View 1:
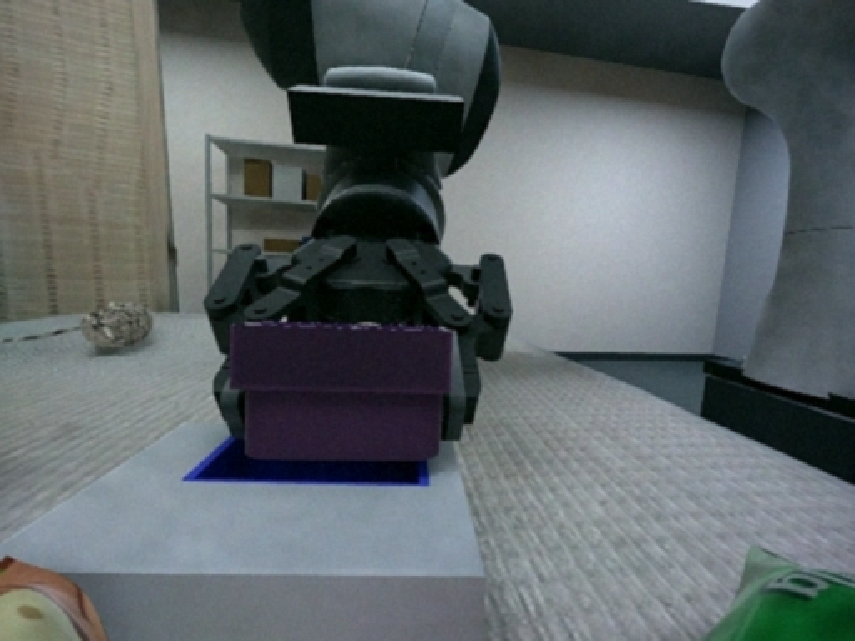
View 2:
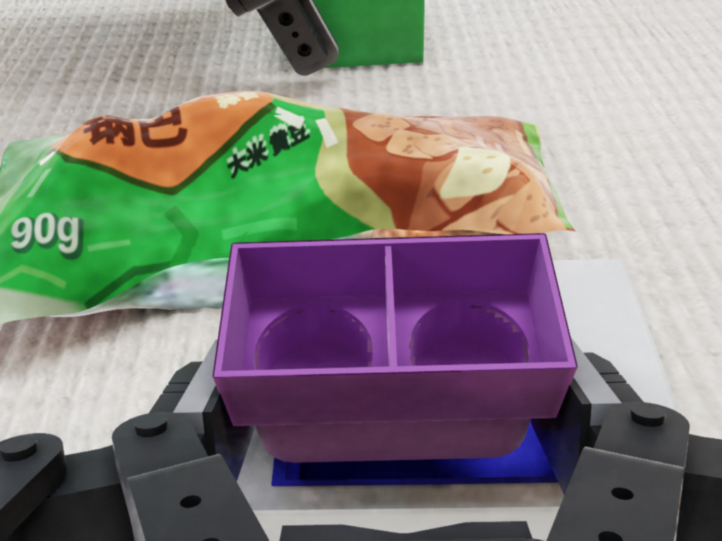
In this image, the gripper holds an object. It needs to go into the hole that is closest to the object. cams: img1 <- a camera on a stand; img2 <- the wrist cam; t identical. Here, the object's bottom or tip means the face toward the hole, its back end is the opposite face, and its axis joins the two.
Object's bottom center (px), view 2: x=391, y=402
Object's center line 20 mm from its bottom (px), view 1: x=349, y=383
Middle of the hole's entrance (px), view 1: x=321, y=454
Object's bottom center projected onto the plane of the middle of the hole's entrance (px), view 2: x=391, y=412
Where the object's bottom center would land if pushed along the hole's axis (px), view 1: x=347, y=455
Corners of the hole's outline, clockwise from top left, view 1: x=193, y=478, x=243, y=431, x=417, y=436, x=419, y=483
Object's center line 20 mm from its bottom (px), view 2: x=390, y=355
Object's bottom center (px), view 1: x=347, y=444
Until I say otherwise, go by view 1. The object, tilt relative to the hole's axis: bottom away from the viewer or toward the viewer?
Toward
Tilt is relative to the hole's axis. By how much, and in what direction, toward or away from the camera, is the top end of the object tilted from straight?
6° away from the camera
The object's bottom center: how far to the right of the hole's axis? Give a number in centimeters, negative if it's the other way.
0.83
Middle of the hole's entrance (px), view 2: x=428, y=413
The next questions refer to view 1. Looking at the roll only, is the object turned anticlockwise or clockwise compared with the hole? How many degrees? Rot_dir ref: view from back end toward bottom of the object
1° anticlockwise
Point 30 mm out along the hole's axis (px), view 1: x=323, y=365
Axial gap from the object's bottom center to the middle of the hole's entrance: 0.41 cm
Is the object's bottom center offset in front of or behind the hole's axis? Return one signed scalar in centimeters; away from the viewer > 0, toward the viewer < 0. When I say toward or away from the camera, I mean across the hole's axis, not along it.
-0.20
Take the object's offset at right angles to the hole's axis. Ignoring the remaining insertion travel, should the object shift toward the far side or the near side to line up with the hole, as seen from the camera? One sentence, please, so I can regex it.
It should shift toward the far side.
